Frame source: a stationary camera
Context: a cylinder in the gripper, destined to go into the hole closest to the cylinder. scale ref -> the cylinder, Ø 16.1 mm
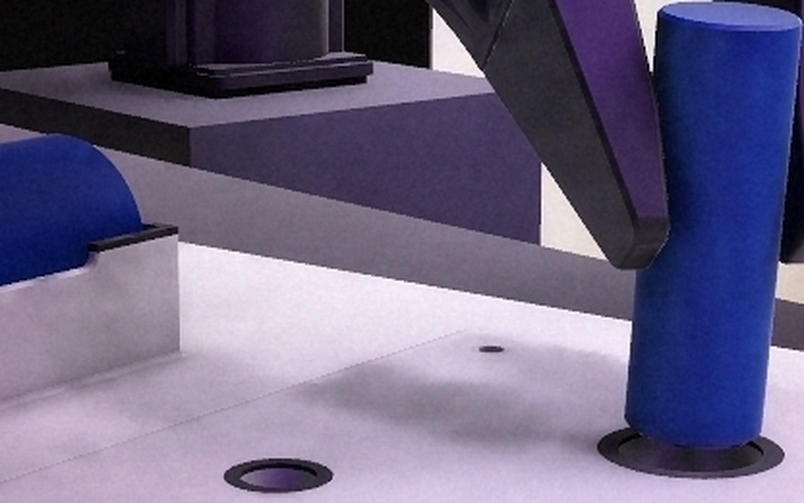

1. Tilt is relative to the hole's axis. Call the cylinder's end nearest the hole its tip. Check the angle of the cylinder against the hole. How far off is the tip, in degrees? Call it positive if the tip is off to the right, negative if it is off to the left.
-2.9°
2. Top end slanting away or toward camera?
toward
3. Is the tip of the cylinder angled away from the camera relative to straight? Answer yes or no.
yes
